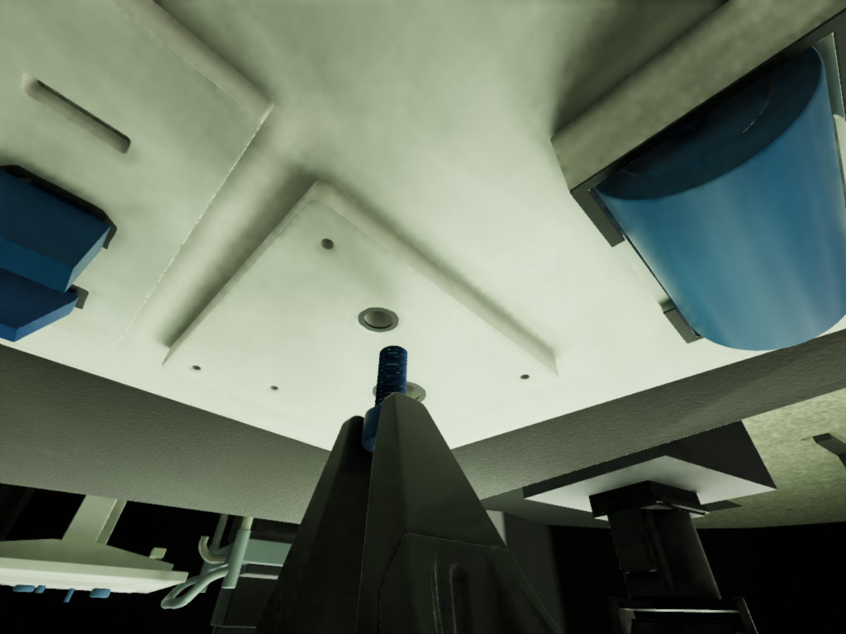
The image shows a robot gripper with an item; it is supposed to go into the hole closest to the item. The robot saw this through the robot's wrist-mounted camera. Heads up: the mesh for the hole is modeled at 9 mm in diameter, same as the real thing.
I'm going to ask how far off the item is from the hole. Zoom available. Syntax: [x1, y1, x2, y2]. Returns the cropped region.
[330, 280, 450, 400]
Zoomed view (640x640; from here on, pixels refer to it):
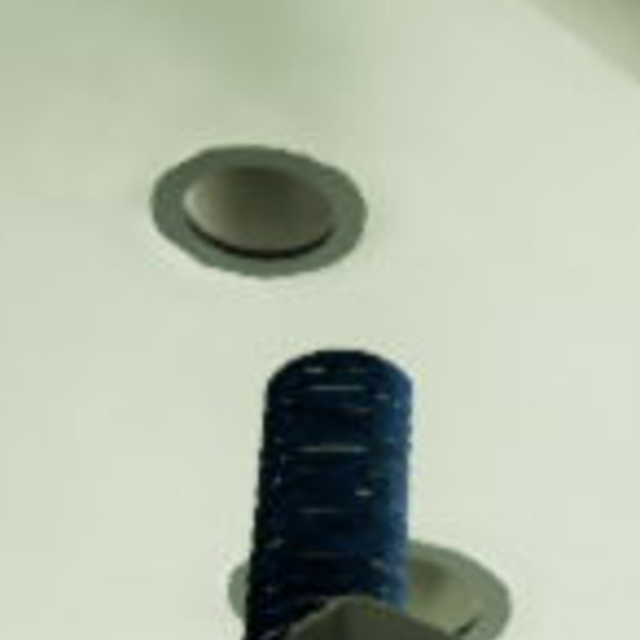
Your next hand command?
Tilt the item's tail end 3° to the far side, pivoting on its leading end. Shift the item 5.7 mm left and 2.0 mm to the far side. Then push it straight in.
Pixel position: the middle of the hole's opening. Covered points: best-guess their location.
(259, 214)
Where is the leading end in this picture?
(339, 388)
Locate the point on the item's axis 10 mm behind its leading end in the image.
(329, 544)
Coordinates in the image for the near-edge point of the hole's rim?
(263, 166)
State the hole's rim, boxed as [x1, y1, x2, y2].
[183, 166, 335, 260]
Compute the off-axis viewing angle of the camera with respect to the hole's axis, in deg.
52
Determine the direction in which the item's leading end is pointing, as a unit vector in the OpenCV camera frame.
[0.00, -0.75, 0.66]
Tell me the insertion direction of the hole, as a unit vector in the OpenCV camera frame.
[0.03, -0.78, 0.63]
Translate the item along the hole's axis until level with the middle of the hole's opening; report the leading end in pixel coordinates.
(356, 205)
